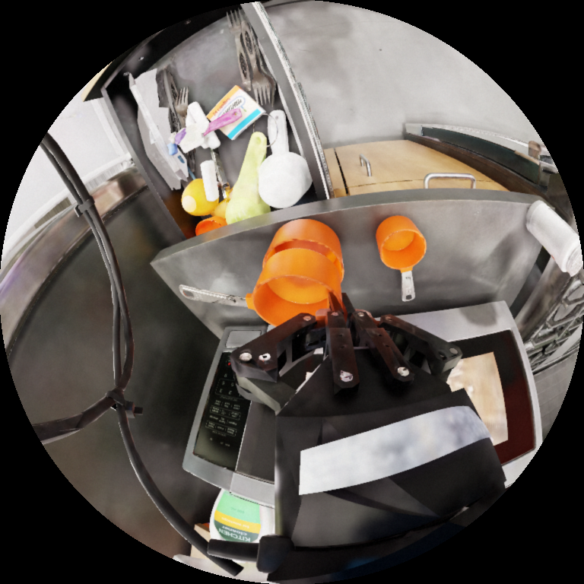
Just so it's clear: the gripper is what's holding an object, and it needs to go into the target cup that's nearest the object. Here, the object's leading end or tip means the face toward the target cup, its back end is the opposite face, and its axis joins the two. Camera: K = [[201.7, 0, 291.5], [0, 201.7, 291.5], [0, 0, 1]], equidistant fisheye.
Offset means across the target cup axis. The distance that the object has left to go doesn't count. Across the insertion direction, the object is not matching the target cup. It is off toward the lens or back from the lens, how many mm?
Toward the lens, 19.2 mm.

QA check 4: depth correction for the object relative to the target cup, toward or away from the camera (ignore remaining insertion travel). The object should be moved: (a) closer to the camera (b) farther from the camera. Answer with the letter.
b
